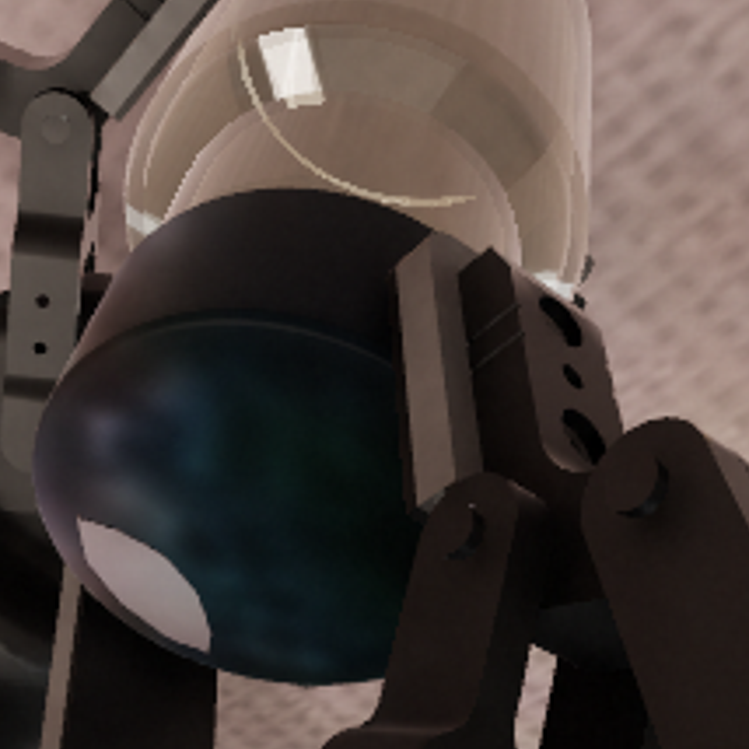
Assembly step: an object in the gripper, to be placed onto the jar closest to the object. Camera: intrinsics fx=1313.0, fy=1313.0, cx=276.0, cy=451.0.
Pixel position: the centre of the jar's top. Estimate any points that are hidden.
(315, 352)
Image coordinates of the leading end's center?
(310, 384)
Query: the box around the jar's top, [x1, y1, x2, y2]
[127, 176, 511, 499]
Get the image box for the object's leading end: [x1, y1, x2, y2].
[98, 186, 532, 544]
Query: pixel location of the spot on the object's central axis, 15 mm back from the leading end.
(289, 454)
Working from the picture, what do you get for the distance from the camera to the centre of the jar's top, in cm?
18.8 cm
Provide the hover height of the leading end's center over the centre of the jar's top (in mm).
11
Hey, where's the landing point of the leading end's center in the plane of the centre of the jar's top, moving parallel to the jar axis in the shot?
(322, 339)
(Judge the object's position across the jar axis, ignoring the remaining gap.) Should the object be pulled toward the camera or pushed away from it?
pushed
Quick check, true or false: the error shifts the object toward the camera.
True
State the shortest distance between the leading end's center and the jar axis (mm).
3
